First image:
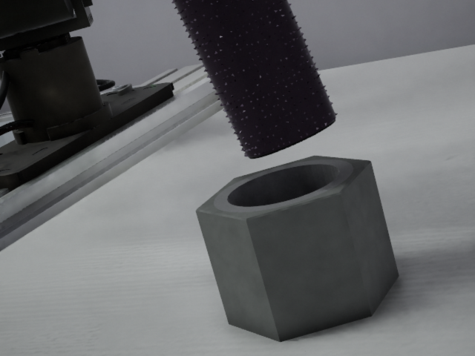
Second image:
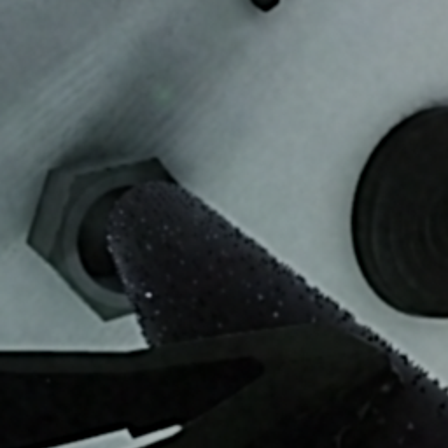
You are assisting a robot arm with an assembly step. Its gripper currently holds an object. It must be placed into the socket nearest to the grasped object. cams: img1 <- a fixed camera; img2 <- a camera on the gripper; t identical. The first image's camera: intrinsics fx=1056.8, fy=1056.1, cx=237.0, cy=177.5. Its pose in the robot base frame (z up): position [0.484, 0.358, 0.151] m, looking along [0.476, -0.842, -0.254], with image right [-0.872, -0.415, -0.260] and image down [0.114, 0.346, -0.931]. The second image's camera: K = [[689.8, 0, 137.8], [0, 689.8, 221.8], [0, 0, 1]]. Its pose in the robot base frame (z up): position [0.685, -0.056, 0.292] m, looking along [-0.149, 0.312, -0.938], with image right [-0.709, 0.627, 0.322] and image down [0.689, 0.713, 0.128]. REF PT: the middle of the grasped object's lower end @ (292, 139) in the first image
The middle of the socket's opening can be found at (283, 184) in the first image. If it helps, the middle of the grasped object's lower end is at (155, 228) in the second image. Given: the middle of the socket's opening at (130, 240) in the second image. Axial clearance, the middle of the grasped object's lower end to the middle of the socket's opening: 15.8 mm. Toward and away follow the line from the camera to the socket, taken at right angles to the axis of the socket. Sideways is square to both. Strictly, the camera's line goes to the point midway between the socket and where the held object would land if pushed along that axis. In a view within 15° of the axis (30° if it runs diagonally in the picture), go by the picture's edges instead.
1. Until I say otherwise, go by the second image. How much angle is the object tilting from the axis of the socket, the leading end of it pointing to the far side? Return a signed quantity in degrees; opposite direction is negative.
6
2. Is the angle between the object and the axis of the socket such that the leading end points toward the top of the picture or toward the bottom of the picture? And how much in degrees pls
10 degrees up
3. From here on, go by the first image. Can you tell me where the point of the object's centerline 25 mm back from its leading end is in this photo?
(264, 75)
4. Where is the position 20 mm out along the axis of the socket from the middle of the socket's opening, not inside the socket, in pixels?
(269, 132)
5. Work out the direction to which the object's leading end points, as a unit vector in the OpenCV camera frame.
[0.41, 0.90, 0.14]
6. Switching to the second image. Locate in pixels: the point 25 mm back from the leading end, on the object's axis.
(169, 247)
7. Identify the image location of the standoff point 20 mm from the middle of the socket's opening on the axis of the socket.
(148, 248)
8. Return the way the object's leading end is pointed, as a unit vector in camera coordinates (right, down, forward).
[-0.16, -0.24, 0.96]
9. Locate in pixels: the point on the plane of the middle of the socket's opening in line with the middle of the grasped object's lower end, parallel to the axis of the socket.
(140, 222)
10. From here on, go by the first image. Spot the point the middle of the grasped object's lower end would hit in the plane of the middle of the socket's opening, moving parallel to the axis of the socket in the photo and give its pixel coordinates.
(303, 180)
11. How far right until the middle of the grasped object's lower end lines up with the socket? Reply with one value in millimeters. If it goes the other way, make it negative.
-8
